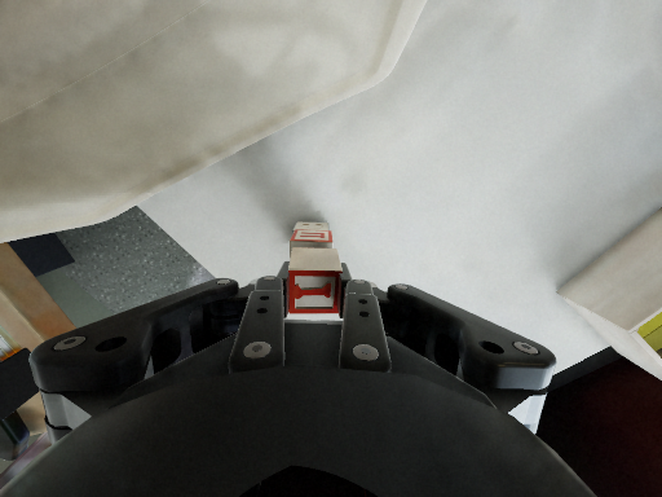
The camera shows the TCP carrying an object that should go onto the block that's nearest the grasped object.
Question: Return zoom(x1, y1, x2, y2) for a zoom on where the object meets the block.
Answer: zoom(260, 190, 390, 320)
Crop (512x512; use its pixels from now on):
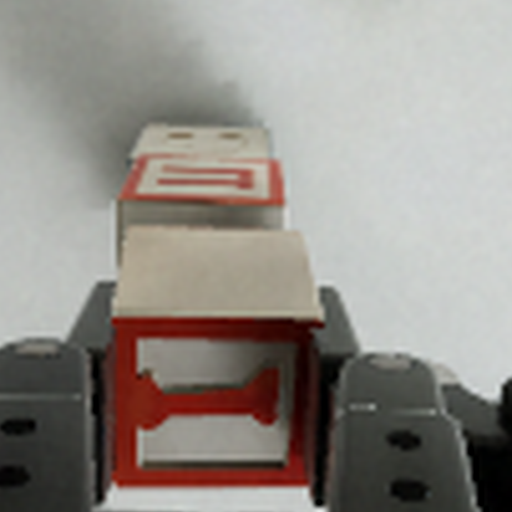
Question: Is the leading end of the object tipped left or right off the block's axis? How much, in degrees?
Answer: 4° left
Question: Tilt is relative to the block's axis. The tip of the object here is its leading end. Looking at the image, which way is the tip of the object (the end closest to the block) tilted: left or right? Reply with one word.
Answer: left
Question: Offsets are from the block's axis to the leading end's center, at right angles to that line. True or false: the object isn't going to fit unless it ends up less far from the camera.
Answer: True
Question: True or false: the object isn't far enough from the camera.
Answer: False
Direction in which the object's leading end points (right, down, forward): [-0.08, -0.42, 0.90]
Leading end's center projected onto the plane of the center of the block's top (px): (214, 293)
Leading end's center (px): (213, 305)
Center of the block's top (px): (200, 280)
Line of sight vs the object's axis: 29°
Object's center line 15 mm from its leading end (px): (214, 351)
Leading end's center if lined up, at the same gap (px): (198, 292)
